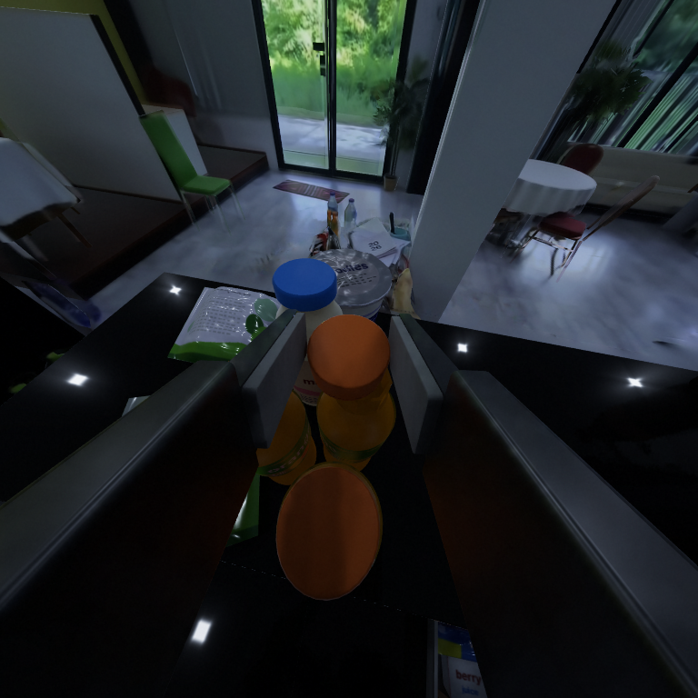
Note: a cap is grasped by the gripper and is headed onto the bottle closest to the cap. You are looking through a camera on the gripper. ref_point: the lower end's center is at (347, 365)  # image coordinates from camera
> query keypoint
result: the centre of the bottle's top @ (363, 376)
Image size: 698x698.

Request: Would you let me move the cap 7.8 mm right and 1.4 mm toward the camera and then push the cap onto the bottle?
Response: Not yet. Swing the cap's tail end 9.9° away from the camera, pivoting on its lower end. Then make that move, and slide it straight on.
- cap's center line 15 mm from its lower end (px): (348, 350)
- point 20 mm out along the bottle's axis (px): (368, 351)
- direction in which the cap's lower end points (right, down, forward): [-0.03, 0.44, 0.90]
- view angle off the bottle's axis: 29.8°
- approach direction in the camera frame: [-0.06, 0.59, 0.81]
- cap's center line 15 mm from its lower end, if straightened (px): (349, 345)
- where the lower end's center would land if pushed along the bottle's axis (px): (347, 371)
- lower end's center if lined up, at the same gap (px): (364, 370)
